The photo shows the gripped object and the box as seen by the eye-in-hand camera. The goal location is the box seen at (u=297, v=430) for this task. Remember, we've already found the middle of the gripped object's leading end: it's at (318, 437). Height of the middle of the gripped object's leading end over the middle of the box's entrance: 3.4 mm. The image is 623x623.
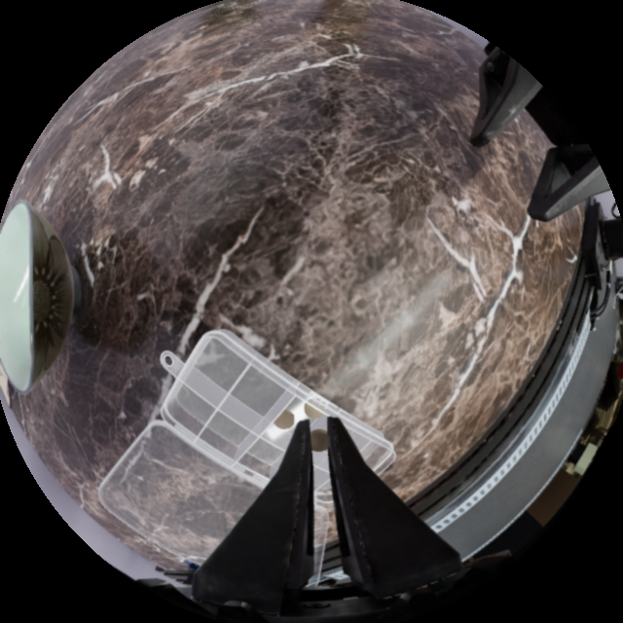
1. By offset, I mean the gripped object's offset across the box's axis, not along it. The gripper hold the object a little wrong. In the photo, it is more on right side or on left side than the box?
Right side
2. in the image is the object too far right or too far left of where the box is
too far right
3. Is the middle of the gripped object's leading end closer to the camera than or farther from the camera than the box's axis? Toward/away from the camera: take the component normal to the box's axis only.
farther
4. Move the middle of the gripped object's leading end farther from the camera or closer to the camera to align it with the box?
closer
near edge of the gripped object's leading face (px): (318, 427)
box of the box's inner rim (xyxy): [260, 396, 336, 458]
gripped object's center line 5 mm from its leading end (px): (319, 443)
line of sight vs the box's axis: 35 degrees
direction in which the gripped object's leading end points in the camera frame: [-0.01, -0.05, 1.00]
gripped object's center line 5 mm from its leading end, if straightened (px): (320, 443)
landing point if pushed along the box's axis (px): (318, 433)
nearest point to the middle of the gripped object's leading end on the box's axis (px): (297, 434)
